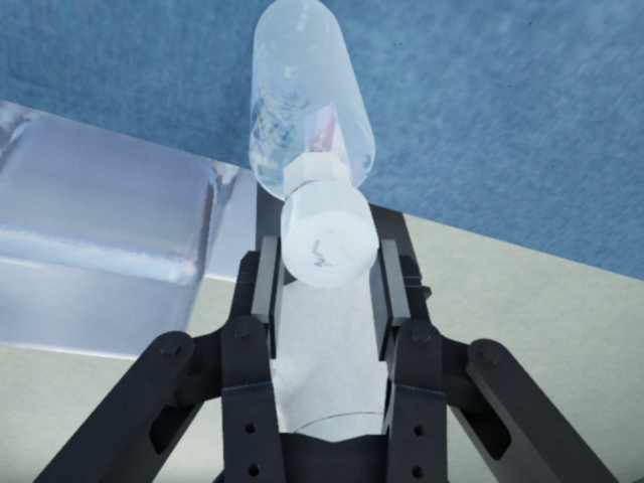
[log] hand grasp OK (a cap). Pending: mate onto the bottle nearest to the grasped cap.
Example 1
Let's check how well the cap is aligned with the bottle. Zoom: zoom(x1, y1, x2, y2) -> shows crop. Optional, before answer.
zoom(230, 120, 390, 280)
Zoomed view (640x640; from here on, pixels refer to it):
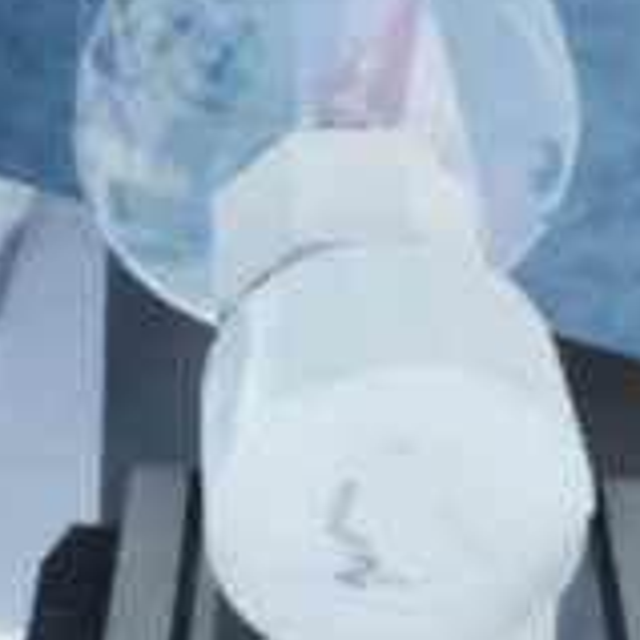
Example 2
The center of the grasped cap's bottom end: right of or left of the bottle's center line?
right
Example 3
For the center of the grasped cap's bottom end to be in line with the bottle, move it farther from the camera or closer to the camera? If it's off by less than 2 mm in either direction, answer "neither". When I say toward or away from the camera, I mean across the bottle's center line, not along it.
neither
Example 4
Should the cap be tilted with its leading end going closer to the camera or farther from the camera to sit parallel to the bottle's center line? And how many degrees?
7 deg closer
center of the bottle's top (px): [357, 350]
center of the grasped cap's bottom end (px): [379, 388]
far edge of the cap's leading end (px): [396, 523]
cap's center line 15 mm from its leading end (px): [394, 488]
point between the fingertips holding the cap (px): [391, 594]
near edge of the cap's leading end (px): [361, 235]
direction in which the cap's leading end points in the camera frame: [-0.08, -0.62, 0.78]
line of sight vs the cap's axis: 36 deg
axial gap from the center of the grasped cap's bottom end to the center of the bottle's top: 5.0 mm
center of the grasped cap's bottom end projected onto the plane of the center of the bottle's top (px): [375, 352]
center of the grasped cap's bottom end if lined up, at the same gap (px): [361, 386]
